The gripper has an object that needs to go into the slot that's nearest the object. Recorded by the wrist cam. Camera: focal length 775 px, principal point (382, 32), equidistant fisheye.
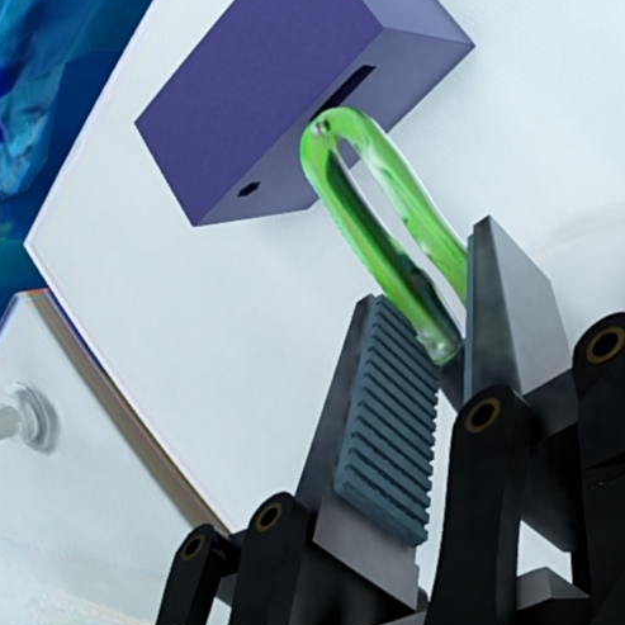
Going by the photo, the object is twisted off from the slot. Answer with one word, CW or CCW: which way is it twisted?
CW

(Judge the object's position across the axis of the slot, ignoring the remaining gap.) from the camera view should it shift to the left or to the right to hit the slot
to the right

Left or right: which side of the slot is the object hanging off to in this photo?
left

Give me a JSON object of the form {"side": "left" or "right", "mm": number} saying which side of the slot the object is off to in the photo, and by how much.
{"side": "left", "mm": 8.1}

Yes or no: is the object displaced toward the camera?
Yes

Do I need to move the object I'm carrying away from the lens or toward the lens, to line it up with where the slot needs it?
I need to move it away from the lens.

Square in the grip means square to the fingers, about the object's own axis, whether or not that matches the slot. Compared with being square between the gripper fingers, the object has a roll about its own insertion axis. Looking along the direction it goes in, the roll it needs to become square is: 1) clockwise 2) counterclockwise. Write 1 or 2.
2

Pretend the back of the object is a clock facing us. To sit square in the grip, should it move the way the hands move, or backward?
It should move backward, 8°.

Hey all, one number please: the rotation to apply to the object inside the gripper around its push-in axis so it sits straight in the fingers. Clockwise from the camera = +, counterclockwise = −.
-8°

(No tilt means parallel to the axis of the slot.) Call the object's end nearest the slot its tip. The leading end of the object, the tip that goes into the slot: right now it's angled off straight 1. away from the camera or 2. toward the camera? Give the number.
1

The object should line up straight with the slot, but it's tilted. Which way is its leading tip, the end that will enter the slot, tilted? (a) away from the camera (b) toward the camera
a
